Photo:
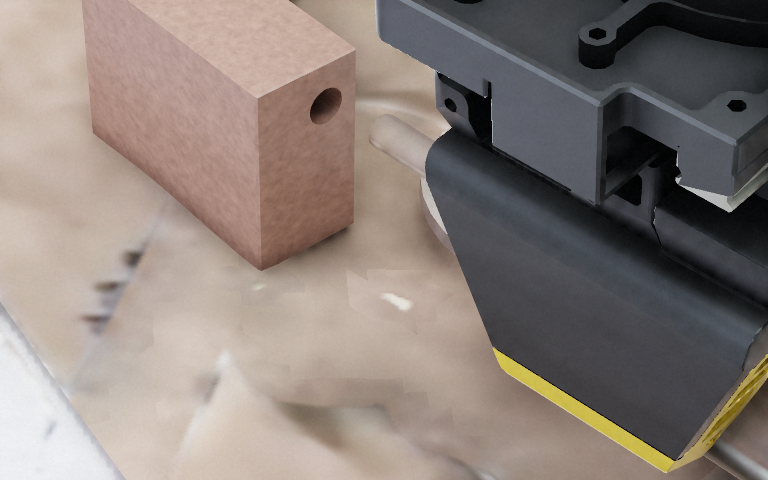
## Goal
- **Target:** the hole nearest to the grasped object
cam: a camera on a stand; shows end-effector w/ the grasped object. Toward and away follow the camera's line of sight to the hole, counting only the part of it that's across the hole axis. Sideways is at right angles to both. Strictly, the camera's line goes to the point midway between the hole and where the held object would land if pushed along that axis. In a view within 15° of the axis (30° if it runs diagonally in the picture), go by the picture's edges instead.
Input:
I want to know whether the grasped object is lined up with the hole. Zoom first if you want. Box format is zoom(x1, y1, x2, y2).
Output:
zoom(250, 50, 420, 220)
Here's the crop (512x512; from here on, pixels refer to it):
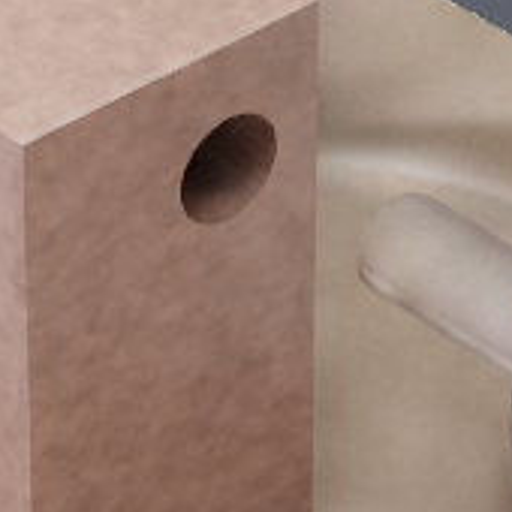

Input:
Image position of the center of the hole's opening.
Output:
[228, 169]

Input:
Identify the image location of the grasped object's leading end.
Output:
[392, 238]

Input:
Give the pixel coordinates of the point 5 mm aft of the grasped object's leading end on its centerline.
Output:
[452, 275]

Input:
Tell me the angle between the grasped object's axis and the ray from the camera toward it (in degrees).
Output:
60°

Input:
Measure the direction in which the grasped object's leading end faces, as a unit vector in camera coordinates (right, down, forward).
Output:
[-0.74, -0.48, 0.47]

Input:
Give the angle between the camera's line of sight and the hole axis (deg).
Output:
53°

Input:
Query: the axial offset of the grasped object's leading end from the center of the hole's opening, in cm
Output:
0.71 cm

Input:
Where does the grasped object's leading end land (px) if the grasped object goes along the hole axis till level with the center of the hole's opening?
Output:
[318, 183]

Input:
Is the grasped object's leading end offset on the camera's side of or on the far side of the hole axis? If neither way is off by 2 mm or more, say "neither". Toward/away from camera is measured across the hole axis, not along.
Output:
Far side

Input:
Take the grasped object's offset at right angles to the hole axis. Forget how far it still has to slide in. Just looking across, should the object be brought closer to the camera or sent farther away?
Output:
closer

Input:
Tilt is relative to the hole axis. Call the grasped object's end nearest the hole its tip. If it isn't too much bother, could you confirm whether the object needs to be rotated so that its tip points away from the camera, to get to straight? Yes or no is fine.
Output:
Yes

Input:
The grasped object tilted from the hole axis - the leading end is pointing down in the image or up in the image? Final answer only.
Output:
Down
